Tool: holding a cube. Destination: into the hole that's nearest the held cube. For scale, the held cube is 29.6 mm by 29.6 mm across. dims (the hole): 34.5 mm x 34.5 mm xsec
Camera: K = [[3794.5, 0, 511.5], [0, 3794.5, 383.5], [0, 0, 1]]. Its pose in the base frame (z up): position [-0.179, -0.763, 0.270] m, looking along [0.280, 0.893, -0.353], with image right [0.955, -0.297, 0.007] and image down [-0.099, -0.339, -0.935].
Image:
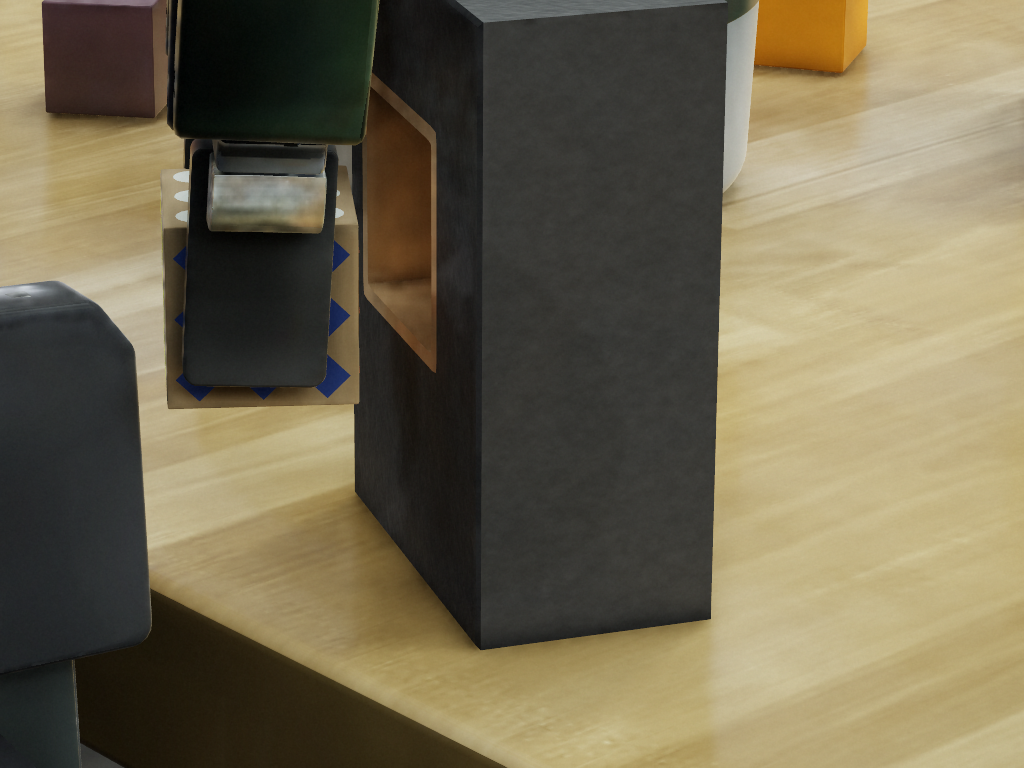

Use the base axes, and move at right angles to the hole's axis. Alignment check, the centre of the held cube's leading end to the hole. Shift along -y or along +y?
+y
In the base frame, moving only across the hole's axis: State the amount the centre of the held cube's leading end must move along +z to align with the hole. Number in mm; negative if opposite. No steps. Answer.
+6.6
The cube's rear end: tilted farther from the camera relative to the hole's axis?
yes
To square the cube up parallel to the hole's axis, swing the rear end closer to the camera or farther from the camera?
closer
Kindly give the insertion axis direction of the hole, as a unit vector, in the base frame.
[1.00, 0.03, 0.00]
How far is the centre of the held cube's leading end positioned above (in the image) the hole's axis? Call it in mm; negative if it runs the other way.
-9.7
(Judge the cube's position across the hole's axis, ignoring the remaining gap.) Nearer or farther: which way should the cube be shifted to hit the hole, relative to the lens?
Farther
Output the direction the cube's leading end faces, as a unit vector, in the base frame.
[0.98, -0.20, 0.00]
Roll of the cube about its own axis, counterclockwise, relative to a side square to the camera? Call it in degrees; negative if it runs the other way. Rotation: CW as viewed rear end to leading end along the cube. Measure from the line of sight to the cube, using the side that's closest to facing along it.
-19
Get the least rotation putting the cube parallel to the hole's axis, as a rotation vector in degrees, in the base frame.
[0, 0, 13]
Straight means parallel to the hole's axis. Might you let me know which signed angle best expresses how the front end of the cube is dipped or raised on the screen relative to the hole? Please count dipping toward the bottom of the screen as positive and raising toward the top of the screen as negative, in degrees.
+4°
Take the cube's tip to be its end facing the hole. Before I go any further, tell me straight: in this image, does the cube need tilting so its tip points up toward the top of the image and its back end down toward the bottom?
Yes
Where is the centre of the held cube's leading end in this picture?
[354, 283]
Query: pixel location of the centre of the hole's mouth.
[398, 216]
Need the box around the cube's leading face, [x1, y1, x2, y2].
[347, 164, 360, 405]
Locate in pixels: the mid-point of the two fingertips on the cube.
[245, 336]
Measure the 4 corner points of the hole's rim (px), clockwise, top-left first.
[366, 82], [431, 142], [431, 354], [367, 285]
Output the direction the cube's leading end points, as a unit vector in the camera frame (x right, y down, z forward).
[0.99, -0.03, 0.10]
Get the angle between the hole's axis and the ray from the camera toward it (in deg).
74 deg
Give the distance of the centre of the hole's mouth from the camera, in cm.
60.1 cm
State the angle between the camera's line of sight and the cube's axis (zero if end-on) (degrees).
87 deg
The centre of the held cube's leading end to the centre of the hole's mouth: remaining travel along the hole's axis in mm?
10.5 mm
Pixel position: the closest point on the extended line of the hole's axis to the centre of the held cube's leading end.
[334, 222]
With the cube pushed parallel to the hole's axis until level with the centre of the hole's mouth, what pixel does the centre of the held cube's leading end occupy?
[418, 276]
